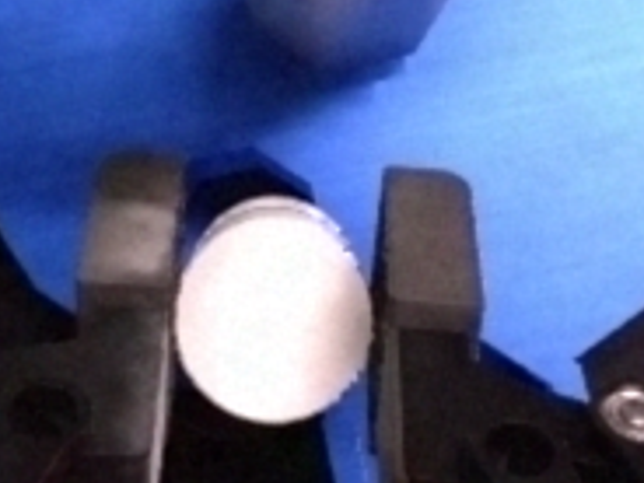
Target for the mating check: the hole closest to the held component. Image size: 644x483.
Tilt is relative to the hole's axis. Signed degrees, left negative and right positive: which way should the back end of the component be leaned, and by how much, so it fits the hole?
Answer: -3°

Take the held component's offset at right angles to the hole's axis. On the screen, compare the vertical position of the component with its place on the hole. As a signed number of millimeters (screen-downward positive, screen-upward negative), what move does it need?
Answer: -5.0 mm

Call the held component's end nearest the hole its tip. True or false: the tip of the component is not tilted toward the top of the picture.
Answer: False

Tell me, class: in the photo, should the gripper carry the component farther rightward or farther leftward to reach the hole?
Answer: It should carry it farther leftward.
